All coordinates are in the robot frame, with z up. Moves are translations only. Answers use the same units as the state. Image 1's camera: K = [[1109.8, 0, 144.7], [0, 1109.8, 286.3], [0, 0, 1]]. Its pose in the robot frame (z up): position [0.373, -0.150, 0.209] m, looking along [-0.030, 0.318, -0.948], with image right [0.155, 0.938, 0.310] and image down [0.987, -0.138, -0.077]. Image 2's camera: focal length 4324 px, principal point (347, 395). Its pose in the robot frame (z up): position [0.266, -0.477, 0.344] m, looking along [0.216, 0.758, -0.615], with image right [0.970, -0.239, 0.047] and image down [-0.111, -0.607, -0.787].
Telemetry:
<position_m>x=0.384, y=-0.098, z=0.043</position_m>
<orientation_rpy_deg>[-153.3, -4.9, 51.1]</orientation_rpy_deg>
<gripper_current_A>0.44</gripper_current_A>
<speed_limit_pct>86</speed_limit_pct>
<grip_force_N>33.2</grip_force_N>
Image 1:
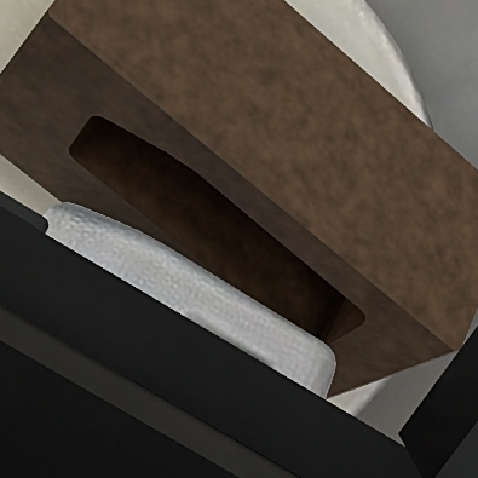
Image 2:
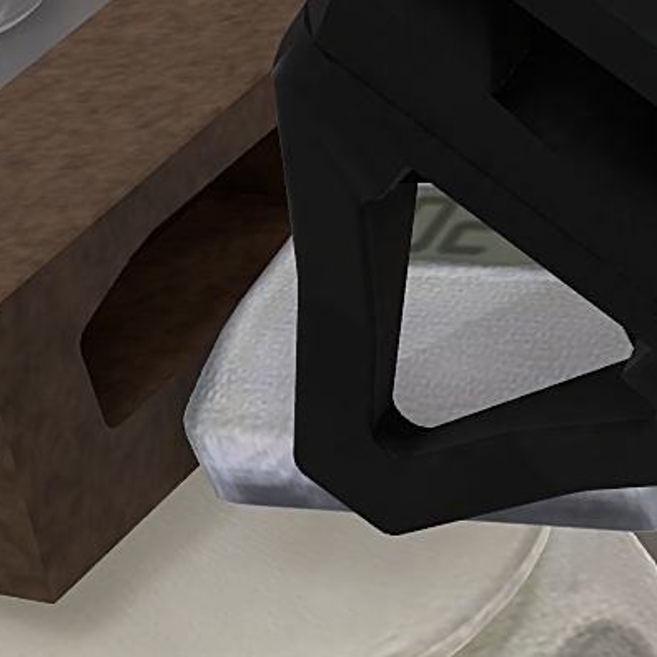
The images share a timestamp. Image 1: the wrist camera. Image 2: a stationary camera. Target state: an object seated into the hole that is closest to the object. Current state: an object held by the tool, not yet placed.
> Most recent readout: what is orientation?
[-153.3, -4.9, 51.1]
